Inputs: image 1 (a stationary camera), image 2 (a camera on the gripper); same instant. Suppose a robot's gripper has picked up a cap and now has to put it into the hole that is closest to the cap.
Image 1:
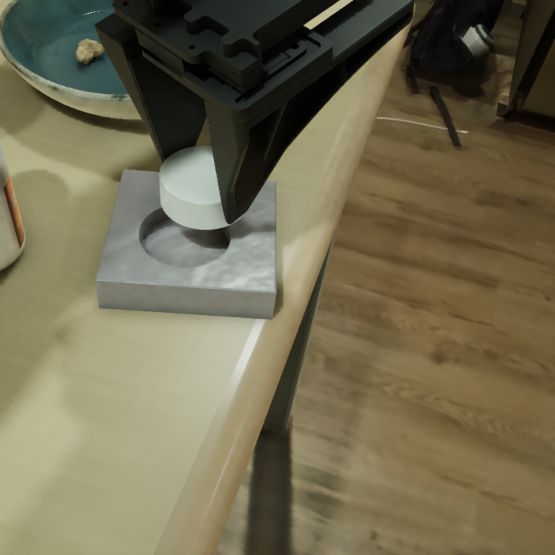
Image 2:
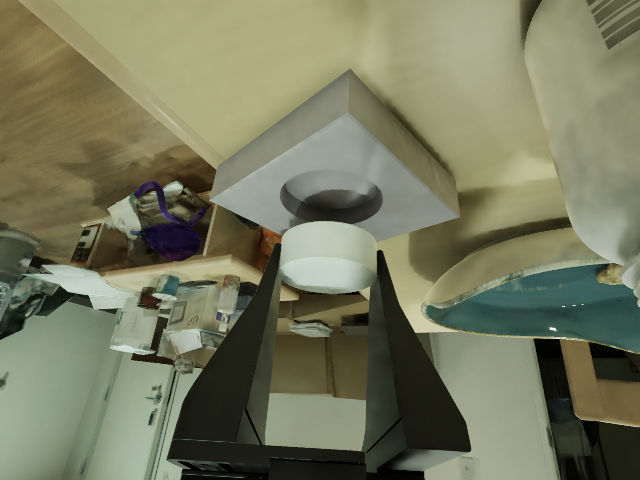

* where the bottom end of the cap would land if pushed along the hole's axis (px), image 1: (204, 222)
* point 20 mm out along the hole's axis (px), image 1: (185, 204)
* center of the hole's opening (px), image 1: (185, 233)
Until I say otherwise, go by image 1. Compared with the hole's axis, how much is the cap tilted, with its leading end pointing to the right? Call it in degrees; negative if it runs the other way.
1
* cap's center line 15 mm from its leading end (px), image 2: (327, 274)
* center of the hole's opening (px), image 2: (330, 201)
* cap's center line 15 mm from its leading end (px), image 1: (205, 176)
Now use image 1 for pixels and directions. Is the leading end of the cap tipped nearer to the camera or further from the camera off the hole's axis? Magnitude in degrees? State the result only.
0 deg
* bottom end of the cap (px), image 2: (328, 244)
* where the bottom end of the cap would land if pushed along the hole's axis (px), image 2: (330, 215)
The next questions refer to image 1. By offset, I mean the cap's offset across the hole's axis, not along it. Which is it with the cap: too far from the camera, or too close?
Too far from the camera, 9 mm.
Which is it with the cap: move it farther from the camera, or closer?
Move it closer to the camera, 9 mm.
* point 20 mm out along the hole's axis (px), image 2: (328, 240)
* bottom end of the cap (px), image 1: (205, 199)
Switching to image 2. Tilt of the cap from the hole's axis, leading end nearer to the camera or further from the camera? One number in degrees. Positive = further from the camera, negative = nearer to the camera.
1
